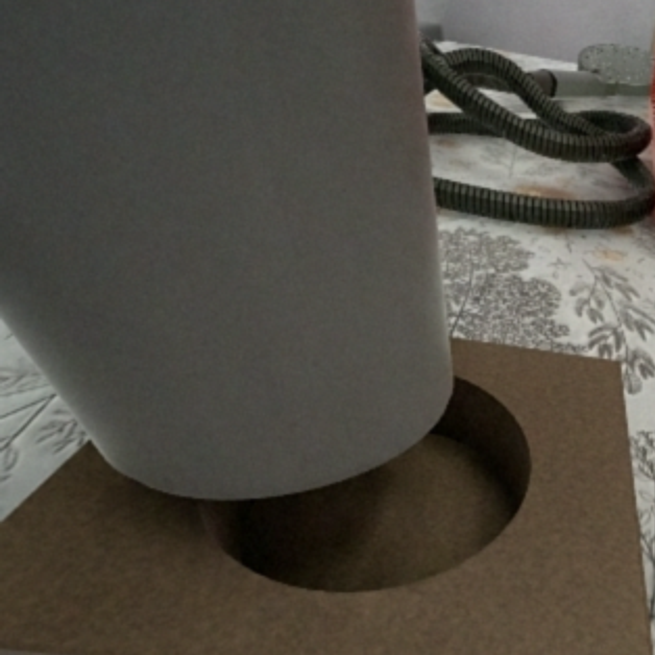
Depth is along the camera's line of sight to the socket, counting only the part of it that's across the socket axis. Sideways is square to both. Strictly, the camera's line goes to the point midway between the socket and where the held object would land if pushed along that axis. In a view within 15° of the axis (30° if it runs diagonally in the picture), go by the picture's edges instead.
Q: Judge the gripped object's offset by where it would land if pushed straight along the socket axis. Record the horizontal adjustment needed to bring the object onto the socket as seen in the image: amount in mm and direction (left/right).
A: 9.8 mm right

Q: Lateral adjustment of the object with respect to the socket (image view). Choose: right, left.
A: Right

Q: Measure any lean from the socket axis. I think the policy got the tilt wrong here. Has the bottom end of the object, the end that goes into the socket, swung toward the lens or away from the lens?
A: toward

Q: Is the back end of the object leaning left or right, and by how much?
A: Left, 2°

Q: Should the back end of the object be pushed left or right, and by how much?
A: Right, 2°

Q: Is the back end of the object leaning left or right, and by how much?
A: Left, 2°

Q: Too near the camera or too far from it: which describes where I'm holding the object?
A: Too far from it.

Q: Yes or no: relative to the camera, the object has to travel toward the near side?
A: Yes

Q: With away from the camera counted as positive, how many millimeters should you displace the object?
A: -8.4 mm
